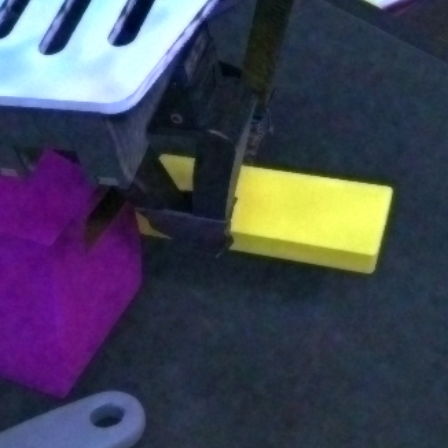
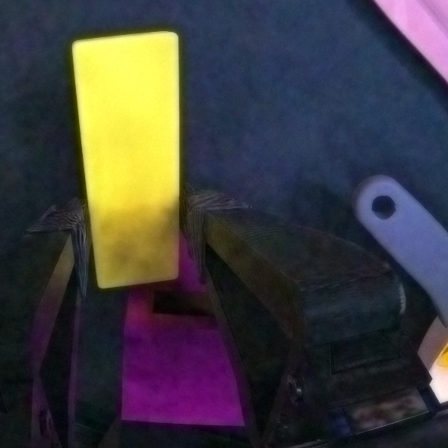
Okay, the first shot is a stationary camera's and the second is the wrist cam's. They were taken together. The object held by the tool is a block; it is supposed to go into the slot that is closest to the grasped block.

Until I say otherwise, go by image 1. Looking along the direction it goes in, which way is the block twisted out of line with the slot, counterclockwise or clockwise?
It's twisted 12° counterclockwise out of line.
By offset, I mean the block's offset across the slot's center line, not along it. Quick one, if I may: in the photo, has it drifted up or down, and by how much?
Up, 8.2 mm
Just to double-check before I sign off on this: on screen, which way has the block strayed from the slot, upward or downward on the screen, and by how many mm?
Upward, 8.2 mm
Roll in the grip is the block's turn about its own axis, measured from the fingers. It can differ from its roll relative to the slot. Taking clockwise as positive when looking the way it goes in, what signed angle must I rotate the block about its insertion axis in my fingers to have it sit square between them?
3°
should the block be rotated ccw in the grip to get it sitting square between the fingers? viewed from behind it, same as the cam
no
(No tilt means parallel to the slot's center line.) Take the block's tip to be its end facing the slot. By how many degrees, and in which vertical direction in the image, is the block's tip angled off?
7° down
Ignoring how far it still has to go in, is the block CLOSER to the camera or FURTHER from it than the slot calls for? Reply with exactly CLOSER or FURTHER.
FURTHER
